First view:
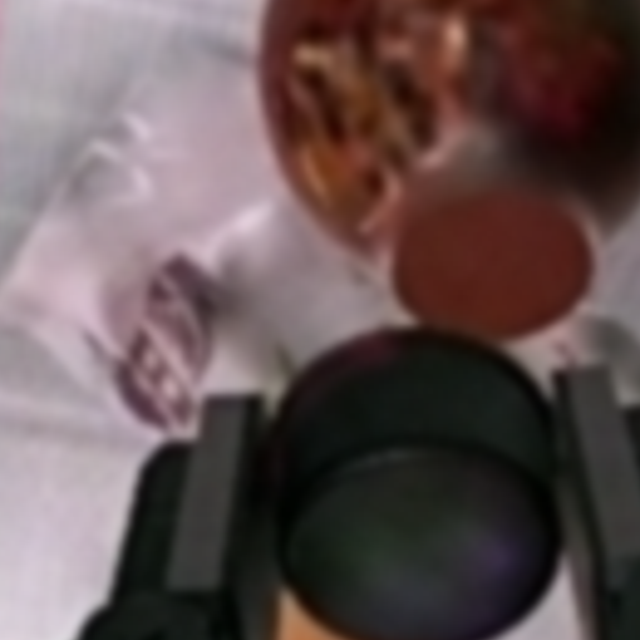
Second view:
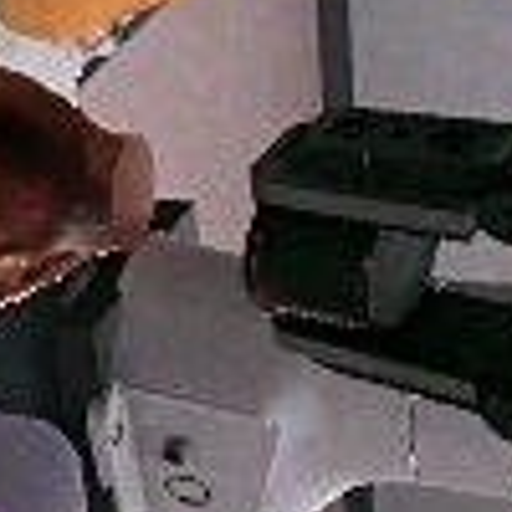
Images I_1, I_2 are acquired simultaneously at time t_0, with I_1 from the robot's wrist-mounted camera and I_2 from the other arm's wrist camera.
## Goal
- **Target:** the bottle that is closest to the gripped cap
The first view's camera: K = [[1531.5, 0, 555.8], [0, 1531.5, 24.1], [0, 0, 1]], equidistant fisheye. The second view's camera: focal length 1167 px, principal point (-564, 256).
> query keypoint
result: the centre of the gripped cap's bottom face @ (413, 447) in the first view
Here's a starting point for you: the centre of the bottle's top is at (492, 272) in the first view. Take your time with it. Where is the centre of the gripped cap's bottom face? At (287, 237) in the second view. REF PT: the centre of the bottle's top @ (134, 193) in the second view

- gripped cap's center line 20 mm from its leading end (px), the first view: (421, 556)
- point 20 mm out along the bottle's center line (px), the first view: (506, 385)
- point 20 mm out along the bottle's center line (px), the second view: (238, 196)
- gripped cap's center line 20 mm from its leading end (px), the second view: (399, 257)
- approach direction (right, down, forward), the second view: [-0.65, -0.08, 0.76]
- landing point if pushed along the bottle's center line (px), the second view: (144, 229)
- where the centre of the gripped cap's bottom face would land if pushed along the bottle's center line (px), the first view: (403, 288)
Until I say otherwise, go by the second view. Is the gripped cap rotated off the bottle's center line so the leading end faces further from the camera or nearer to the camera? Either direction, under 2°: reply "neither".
further
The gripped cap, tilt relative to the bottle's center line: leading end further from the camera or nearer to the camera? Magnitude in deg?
further, 11°
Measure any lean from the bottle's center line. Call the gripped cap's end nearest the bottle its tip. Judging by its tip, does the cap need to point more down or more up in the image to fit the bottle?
down
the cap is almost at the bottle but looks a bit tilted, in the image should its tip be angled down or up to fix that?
its tip should be angled down.
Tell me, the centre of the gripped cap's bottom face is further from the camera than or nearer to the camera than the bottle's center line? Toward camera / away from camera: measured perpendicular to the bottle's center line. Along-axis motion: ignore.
further
